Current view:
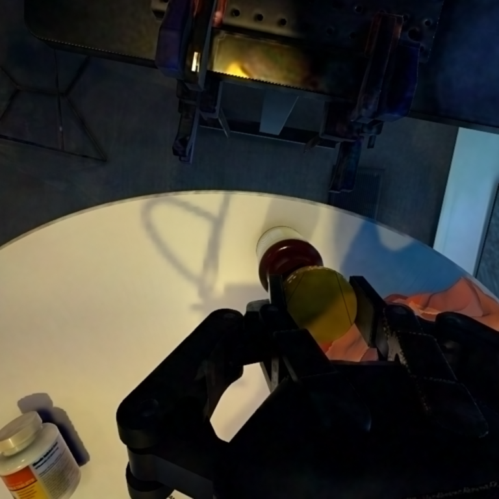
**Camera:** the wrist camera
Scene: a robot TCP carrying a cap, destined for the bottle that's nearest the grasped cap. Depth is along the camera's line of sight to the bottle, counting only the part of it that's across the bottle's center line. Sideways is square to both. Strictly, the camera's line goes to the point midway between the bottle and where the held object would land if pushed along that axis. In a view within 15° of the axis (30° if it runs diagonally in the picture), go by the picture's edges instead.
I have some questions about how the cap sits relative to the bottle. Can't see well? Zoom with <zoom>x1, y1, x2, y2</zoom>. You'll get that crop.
<zoom>220, 250, 350, 380</zoom>
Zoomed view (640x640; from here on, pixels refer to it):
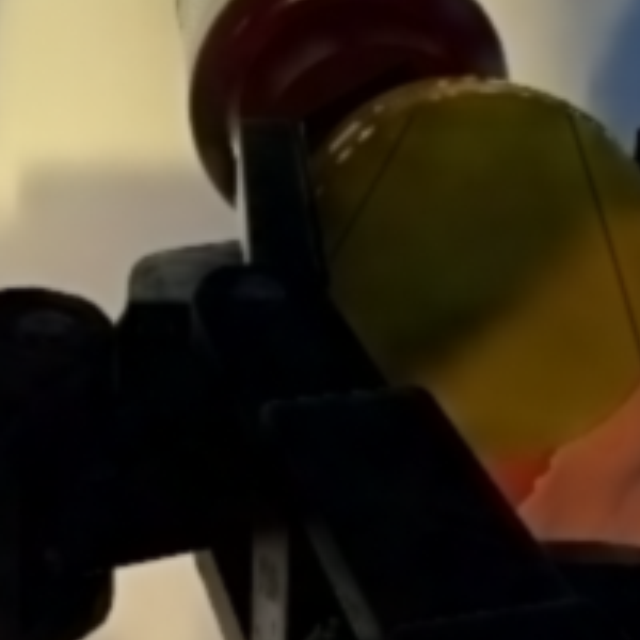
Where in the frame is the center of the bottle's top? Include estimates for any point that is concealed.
(378, 161)
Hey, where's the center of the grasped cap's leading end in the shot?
(458, 247)
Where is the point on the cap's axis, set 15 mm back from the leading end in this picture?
(487, 278)
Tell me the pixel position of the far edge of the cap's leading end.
(539, 397)
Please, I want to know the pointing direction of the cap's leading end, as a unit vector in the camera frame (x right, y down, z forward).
[0.01, -0.04, 1.00]
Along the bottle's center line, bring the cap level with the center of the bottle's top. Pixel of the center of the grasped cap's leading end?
(412, 165)
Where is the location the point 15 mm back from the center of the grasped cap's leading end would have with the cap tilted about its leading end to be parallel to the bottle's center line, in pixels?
(488, 301)
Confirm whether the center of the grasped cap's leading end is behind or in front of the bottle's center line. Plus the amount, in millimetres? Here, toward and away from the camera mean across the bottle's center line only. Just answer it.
Behind, 2.7 mm
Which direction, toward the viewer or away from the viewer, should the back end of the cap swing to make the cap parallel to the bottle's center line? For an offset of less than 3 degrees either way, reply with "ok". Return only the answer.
Away
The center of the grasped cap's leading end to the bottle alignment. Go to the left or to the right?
Left
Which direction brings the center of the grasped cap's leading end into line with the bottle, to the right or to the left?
Left
